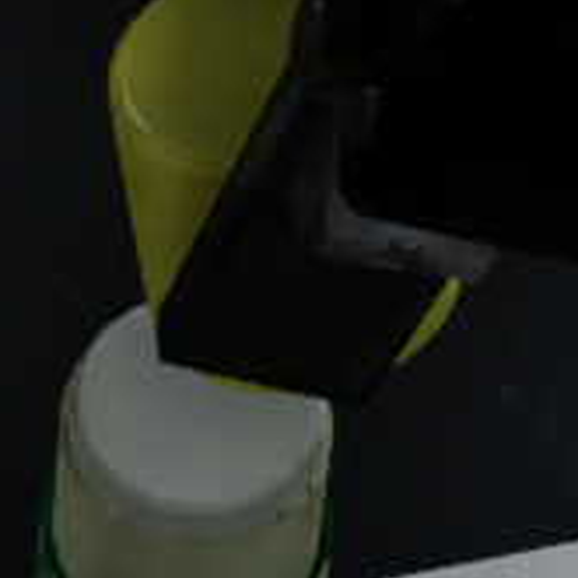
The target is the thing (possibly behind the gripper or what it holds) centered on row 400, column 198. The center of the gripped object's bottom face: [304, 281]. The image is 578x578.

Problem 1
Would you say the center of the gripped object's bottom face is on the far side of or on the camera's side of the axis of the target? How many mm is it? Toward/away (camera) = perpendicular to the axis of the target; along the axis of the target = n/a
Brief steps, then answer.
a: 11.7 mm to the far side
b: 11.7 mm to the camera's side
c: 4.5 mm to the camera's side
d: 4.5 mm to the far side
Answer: Bottom at [304, 281], target at [198, 400]
Gap along the axis ≈ 17.3 mm
Pushed straight on, it lands at [292, 371]
Its miss has a component of 39.8 px away from the camera
Scale that way ≈ 8.83 px/mm
Offset = 39.8 / 8.83 = 4.5 mm
=> d

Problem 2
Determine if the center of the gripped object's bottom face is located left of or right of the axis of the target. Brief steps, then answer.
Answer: Bottom at [304, 281], target at [198, 400]
Gap along the axis ≈ 17.3 mm
Pushed straight on, it lands at [292, 371]
Its miss has a component of 90.3 px right
Scale that way ≈ 10.18 px/mm
Offset = 90.3 / 10.18 = 8.9 mm
=> Right

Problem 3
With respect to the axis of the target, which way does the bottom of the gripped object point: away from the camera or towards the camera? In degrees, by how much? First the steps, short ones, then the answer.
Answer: If it were straight, the gripped object would be seen about 31° from end-on
It's seen about 45° from end-on
Its back end leans 45 - 31 = 14° away from the camera, so its bottom points towards the camera
=> Towards, 14°

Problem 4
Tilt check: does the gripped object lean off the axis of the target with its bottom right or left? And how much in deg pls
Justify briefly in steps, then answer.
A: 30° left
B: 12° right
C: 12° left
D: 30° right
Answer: Bottom at [304, 281]
20 mm back along its center line: [278, 131]
If it were straight, that would be at [318, 171]
The difference has a component of 43.9 px left
At about 10.72 px/mm, that's 43.9 / 10.72 = 4.1 mm
Its back end leans asin(4.1 / 20) = 12° that way, so its bottom points right
=> B

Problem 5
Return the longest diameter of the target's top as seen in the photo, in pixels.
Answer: 255 px

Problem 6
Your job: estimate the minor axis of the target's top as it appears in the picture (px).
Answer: 219 px

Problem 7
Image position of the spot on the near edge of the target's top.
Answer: [185, 512]
